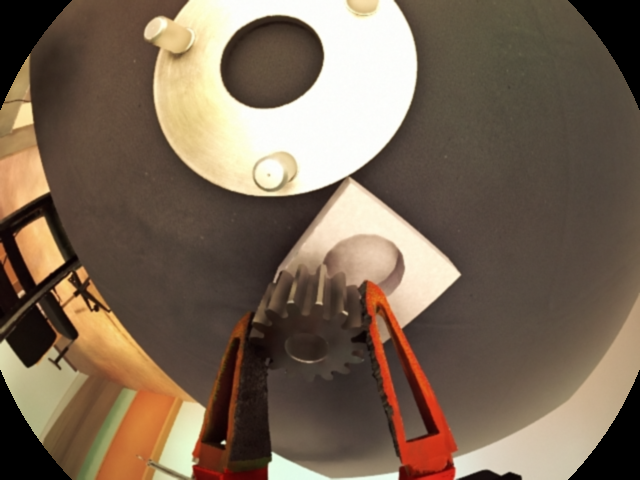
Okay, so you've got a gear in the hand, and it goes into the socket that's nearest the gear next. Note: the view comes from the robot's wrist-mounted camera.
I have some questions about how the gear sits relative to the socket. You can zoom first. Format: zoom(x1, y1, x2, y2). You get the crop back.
zoom(200, 150, 530, 480)
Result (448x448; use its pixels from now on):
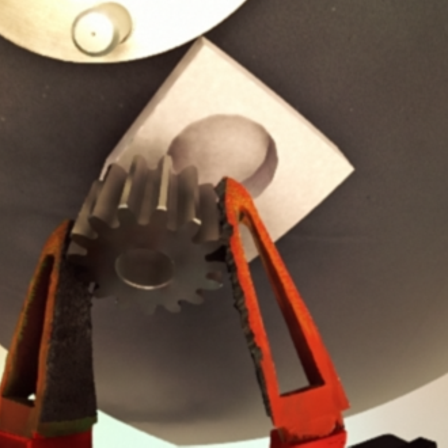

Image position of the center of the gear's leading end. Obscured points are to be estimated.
[153, 211]

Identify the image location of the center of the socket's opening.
[222, 166]

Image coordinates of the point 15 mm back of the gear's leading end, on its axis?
[149, 243]

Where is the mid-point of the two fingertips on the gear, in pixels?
[150, 223]

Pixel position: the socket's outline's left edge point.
[163, 169]

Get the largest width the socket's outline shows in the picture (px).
114

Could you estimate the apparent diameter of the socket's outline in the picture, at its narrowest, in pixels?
95

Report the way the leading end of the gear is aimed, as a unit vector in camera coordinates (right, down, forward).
[0.06, -0.37, 0.93]

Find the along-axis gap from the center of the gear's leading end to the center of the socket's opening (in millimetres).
22

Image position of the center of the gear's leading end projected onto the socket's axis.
[229, 204]

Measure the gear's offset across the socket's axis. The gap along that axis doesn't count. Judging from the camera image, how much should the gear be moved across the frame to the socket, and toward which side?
24 mm toward the right

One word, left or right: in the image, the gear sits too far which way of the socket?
left

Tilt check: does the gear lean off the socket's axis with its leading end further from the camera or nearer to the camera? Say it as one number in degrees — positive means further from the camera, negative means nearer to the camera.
4

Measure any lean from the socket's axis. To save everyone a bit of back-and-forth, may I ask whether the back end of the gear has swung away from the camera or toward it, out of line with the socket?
Toward

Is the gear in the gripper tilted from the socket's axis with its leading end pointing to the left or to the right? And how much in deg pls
1° right
